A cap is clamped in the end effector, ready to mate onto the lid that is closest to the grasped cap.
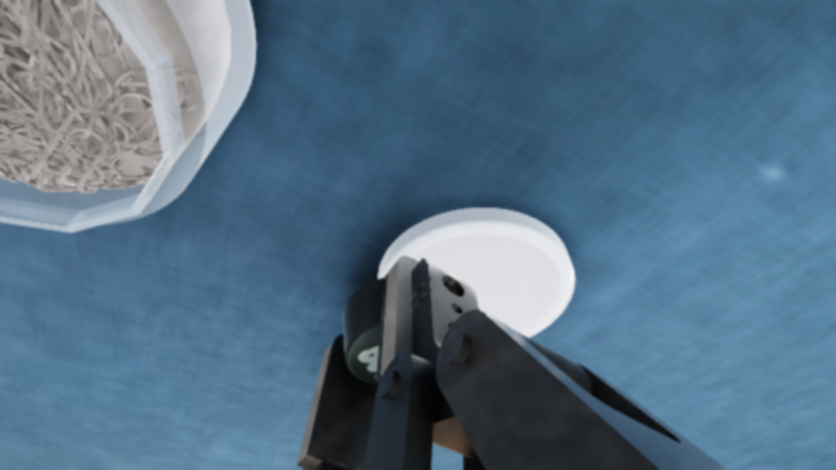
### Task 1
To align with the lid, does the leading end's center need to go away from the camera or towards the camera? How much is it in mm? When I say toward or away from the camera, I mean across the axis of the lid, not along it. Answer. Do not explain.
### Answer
away, 3 mm
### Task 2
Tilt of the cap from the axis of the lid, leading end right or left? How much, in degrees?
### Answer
left, 10.6°
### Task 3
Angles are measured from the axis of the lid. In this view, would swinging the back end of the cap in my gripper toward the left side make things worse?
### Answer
No
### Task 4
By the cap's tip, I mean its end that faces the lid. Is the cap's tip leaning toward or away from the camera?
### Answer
It's leaning away from the camera.
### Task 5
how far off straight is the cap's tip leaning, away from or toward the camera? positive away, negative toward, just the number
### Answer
+3.5°
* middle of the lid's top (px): x=474, y=297
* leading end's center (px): x=390, y=311
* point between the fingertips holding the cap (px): x=391, y=333
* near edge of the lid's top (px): x=479, y=222
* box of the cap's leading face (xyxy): [342, 275, 437, 341]
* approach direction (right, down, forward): [-0.01, -0.67, 0.74]
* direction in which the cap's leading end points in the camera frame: [-0.19, -0.60, 0.78]
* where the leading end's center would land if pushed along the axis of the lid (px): x=391, y=295
